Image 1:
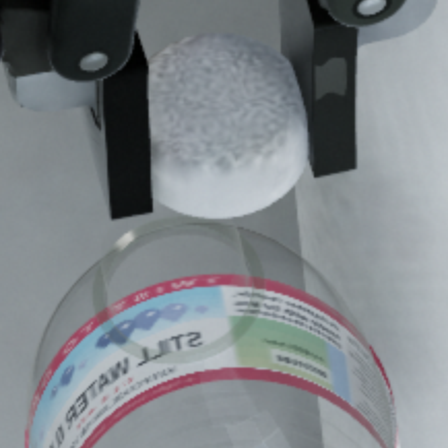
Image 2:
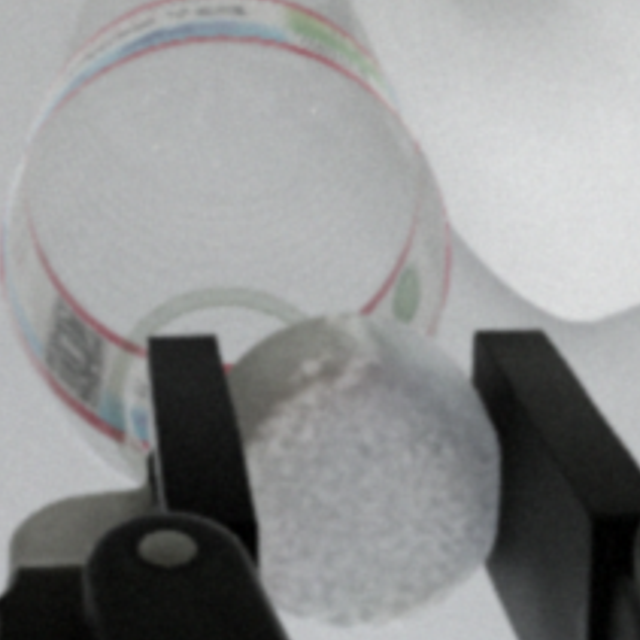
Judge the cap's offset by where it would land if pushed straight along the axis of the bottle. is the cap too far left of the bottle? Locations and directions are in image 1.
no
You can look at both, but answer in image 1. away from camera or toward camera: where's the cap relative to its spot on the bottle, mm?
away from camera, 8 mm
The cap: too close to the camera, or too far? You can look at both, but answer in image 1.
Too far
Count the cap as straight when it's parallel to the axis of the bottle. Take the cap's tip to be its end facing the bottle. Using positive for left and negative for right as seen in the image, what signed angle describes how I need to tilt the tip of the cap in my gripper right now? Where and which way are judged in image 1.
-5°
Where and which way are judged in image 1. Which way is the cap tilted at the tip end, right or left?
Left
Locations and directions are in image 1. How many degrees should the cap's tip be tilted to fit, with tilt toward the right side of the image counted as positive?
5°
